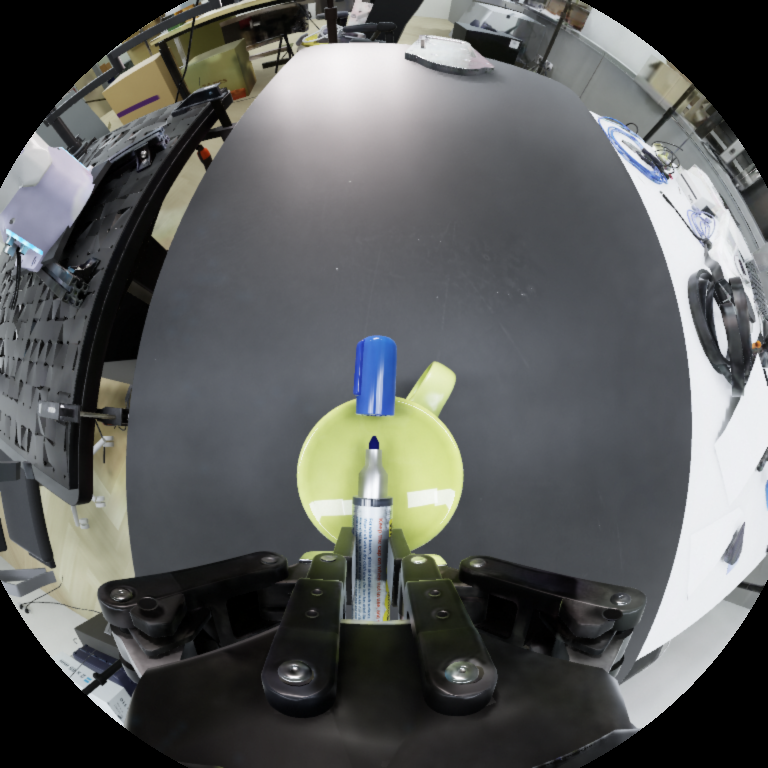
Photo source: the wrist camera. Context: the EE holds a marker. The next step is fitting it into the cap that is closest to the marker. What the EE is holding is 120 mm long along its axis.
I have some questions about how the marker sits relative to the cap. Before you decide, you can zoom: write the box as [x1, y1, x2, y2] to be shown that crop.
[310, 390, 410, 490]
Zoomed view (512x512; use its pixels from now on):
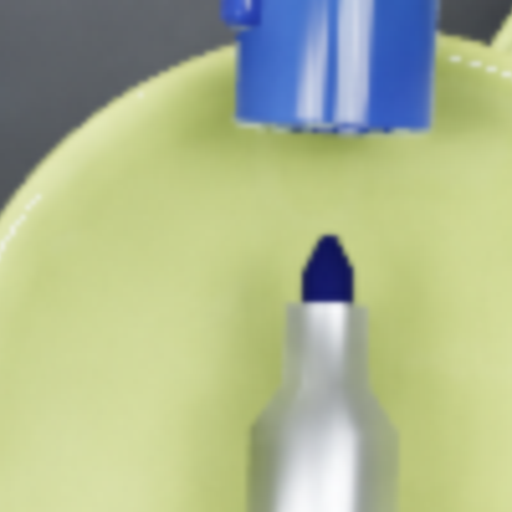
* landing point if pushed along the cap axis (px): (334,129)
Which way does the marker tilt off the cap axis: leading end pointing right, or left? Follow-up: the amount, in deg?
1 deg left
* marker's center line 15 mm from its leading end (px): (324,404)
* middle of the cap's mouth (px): (332,130)
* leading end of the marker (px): (329,233)
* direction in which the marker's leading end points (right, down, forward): [0.02, -0.96, 0.26]
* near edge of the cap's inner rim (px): (333,126)
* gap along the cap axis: 9 mm
